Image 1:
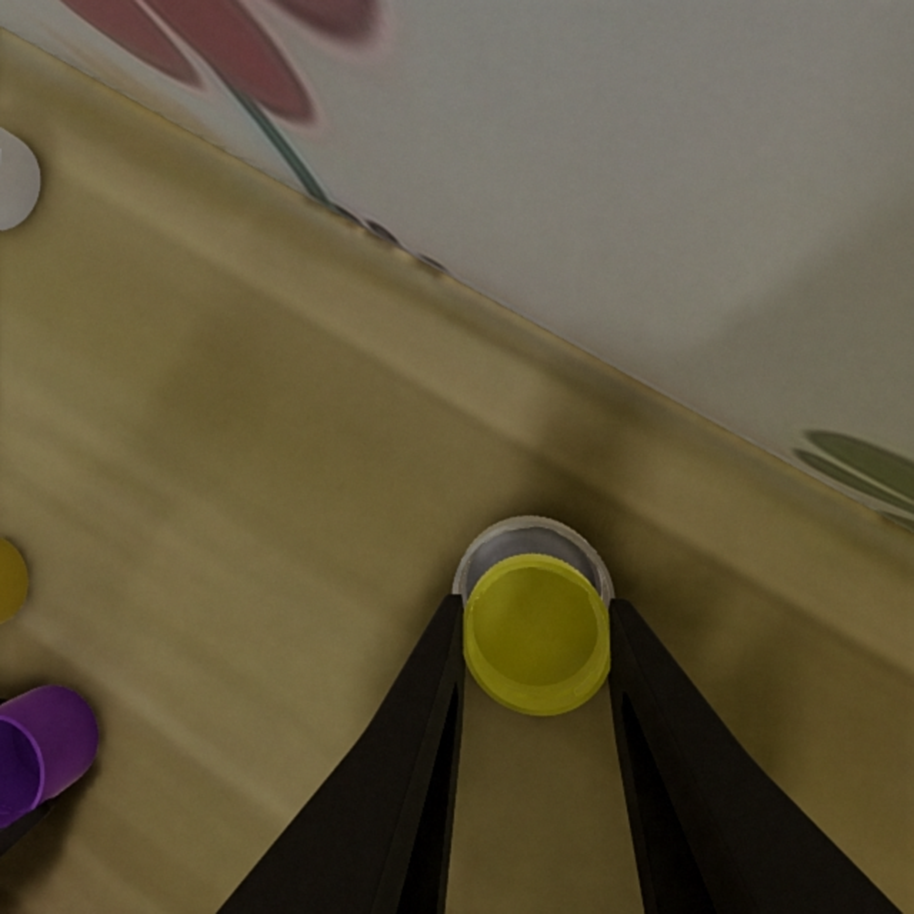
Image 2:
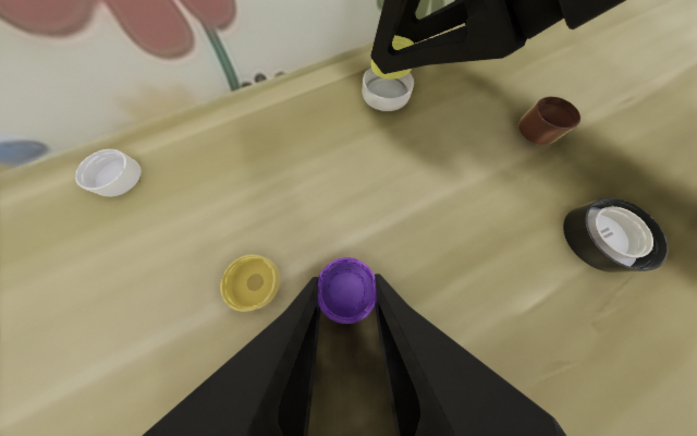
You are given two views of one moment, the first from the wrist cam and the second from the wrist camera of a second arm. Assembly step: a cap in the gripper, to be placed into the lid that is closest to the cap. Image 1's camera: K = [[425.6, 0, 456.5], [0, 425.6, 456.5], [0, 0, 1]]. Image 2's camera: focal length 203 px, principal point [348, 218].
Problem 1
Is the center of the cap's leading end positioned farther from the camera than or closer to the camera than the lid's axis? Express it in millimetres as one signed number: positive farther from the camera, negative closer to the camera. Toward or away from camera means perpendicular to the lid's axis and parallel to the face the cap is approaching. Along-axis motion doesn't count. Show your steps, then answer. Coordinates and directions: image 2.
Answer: Image 2: leading end at [391, 65], lid at [388, 80]
Image 1: leading end at [533, 620], lid at [531, 601]
Let g be the gap along the axis, d the offset away from image 2's camera, and s the offset to the right in image 2
s ≈ 0.2 mm
In image 2 it looks 8.8 mm out along the axis: 0.81 g + 0.59 d = 8.8
In image 1 it looks -0.1 mm across the axis (right is positive): 0.98 d + 0.2 s = -0.1
Solving: g = 11.0 mm, d = -0.1 mm
So: -0.1
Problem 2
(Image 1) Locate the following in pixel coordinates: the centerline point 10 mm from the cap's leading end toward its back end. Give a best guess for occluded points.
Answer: [535, 636]
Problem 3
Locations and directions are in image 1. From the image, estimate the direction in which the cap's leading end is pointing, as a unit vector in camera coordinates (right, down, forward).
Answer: [0.14, 0.06, 0.99]
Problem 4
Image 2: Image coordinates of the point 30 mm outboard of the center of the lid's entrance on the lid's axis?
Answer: [397, 34]
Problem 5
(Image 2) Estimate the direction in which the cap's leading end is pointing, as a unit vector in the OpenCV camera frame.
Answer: [0.07, 0.35, 0.93]
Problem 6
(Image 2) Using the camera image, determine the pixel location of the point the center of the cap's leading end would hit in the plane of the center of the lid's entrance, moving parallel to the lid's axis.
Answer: [388, 80]
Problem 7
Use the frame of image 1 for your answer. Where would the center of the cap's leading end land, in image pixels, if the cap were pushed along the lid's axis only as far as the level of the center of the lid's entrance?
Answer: [531, 602]
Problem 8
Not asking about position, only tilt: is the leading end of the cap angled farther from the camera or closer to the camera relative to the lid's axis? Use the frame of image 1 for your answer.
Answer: farther
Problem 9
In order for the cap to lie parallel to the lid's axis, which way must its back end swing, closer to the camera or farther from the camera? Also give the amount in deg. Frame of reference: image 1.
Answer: farther, 4 degrees
